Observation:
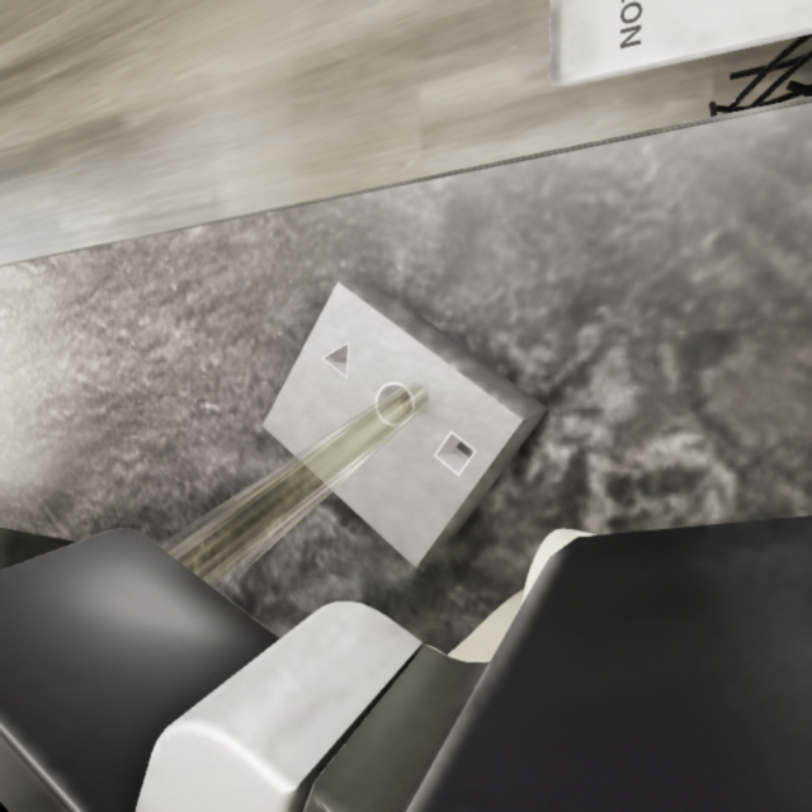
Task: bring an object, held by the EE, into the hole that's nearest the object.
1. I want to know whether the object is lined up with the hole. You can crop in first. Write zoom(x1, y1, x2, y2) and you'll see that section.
zoom(340, 320, 480, 460)
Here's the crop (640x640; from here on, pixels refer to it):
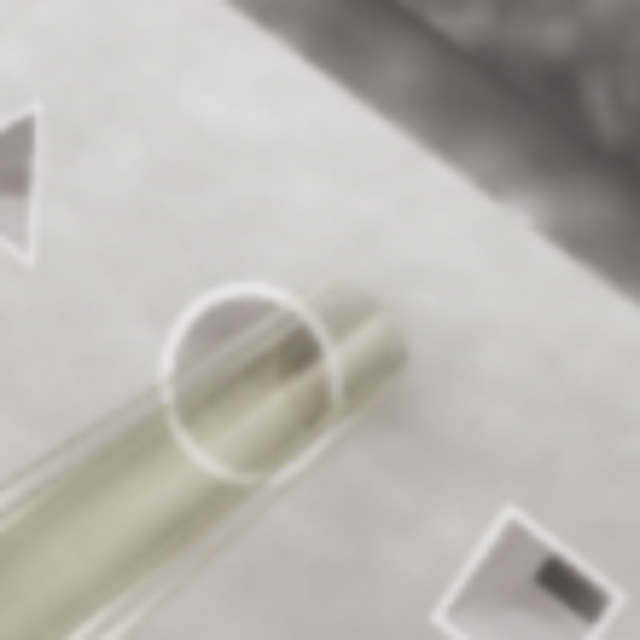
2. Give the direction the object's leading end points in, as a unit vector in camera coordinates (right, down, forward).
[0.28, -0.22, 0.93]
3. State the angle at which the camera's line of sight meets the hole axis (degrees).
28.5°
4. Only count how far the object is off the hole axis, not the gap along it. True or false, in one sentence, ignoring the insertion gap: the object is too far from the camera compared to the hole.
False, it is not too far from the camera.
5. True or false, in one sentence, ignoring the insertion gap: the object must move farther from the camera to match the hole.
True, it must move farther from the camera.
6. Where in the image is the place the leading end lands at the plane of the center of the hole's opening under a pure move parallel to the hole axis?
(347, 349)
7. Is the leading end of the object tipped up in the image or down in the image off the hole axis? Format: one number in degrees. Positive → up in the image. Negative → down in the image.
9.0
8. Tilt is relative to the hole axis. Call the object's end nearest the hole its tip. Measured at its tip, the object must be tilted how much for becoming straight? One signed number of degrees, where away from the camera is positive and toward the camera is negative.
-8.8°
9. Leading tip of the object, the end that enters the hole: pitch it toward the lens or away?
Toward the lens
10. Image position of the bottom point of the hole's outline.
(265, 472)
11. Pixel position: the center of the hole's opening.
(249, 384)
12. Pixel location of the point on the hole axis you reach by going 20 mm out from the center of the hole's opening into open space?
(112, 410)
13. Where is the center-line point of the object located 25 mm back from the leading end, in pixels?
(234, 430)
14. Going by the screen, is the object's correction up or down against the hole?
The correction is down on the screen.
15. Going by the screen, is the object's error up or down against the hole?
The error is up on the screen.
